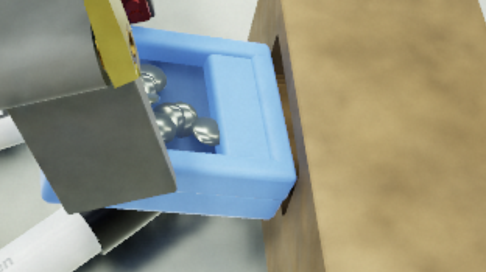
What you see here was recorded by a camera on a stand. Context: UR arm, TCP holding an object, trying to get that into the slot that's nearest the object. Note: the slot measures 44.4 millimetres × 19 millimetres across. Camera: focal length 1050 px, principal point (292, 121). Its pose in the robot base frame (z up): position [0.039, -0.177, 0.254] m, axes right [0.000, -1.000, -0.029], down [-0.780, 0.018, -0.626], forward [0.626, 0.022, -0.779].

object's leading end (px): (272, 130)
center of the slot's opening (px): (280, 123)
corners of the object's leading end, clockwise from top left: (270, 42), (299, 180), (274, 223), (249, 87)
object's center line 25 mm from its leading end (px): (171, 119)
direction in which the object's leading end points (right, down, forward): [0.93, 0.10, 0.36]
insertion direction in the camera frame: [0.97, 0.04, 0.24]
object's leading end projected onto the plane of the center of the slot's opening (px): (283, 130)
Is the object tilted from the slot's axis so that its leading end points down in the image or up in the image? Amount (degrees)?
down, 4°
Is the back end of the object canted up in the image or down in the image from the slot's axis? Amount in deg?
up, 4°
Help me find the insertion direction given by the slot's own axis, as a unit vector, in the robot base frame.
[0.12, -0.96, -0.24]
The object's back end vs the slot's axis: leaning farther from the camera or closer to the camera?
closer
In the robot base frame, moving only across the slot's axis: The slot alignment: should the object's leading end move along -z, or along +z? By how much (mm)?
-z, 2 mm
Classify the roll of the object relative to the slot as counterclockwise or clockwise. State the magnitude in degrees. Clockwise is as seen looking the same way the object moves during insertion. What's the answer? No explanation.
counterclockwise, 1°
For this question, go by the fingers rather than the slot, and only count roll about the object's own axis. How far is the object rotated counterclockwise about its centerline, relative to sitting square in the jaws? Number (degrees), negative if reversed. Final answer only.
-1
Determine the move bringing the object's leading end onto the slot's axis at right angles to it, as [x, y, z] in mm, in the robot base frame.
[3.7, 0.9, -1.7]
